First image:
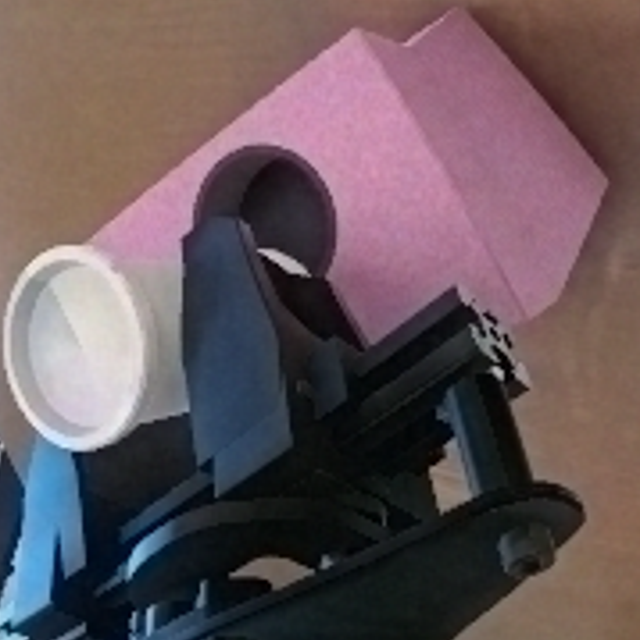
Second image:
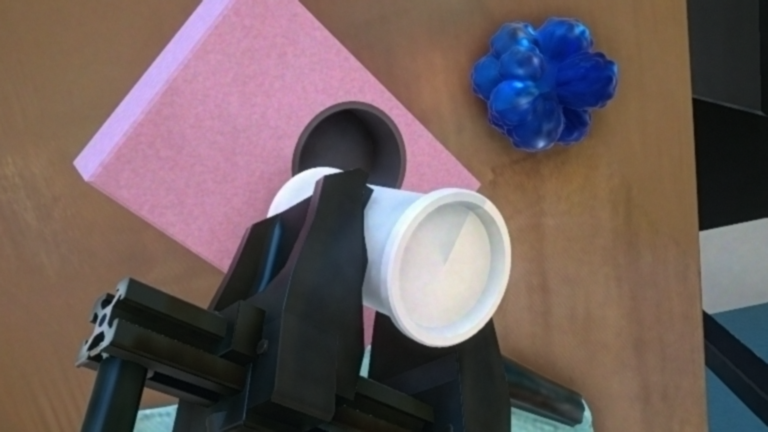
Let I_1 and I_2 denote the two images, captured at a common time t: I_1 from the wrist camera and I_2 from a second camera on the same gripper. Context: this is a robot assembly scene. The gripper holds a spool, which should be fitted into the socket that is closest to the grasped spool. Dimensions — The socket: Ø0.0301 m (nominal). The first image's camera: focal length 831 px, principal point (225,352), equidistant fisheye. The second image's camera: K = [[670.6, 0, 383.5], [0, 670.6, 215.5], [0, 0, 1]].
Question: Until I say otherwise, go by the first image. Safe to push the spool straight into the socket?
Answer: Not yet. Swing the spool's tail end 6.2° toward the bottom of the picture, pivoting on its leading end. Shift the spool 18.9 mm toward the top of the picture and 2.7 mm to the far side. Then guide it straight in.

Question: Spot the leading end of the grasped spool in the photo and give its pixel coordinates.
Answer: (260,327)

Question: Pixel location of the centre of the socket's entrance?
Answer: (261,227)

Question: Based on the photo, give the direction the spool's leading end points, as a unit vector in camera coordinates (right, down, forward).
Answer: [0.58, -0.08, 0.81]

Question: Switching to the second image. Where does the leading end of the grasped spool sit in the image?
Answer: (320,228)

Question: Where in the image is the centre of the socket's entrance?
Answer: (351,166)

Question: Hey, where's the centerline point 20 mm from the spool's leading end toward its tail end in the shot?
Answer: (365,242)

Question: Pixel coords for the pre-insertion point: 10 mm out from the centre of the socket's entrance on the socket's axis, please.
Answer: (369,172)

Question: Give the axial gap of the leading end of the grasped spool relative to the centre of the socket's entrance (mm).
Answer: 12.9

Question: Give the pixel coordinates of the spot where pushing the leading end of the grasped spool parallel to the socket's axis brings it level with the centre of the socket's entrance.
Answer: (299,216)

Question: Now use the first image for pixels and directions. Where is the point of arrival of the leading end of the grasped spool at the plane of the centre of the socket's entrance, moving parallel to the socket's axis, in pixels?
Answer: (293,316)

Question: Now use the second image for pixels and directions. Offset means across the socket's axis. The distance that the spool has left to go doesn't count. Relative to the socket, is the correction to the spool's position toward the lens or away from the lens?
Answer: Away from the lens

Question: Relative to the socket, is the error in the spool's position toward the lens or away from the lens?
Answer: Toward the lens
